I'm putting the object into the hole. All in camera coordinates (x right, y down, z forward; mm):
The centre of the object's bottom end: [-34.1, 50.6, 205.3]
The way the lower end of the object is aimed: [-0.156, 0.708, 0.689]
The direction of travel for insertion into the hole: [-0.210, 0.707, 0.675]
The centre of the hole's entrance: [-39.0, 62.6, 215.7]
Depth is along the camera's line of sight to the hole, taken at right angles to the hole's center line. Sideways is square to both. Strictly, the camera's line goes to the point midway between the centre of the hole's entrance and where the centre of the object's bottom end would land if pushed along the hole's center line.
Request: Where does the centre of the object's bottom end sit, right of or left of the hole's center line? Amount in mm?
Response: Right, 1.5 mm
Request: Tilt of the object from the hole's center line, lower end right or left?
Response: Right
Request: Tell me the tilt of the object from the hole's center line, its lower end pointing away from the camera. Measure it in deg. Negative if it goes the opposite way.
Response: 1
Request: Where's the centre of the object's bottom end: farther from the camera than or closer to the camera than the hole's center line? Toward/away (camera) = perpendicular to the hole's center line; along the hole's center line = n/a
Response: Farther
